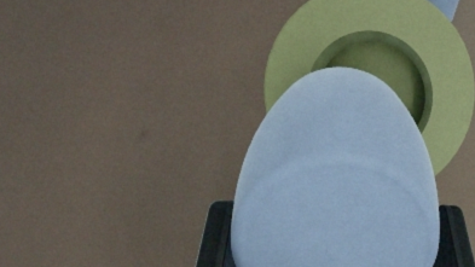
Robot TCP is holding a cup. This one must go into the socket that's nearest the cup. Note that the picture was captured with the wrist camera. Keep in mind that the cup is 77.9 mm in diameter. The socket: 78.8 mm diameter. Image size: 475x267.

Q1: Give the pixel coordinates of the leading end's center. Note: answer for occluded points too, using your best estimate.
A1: (342, 140)

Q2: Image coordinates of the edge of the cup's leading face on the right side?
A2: (410, 138)

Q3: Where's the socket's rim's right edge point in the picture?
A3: (432, 99)

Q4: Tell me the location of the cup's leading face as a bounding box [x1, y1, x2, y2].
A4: [270, 67, 410, 201]

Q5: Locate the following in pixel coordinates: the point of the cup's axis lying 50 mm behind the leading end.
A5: (341, 172)

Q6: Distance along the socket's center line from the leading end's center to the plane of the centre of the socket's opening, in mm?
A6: Unclear from nearly end-on: about 16 to 36 mm. A side view would settle it.

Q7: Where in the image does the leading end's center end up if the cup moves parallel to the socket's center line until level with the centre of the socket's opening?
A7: (347, 134)

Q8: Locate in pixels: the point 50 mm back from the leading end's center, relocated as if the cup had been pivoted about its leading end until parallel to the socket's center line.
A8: (327, 156)

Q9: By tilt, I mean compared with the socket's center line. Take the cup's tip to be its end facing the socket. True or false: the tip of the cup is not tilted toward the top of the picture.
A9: False

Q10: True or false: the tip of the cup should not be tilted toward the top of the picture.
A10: True

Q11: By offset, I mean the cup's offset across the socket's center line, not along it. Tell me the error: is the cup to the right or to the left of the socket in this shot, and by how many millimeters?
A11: To the left, 14.3 millimeters

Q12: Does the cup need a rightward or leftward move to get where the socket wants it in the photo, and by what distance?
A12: Rightward, 14.3 mm

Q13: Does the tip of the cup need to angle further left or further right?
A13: Further right

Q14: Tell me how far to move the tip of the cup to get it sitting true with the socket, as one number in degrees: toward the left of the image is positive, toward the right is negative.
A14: -6°

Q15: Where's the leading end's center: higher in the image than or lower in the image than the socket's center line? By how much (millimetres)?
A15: Lower, 22.2 mm

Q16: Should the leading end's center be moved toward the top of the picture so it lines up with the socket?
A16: Yes
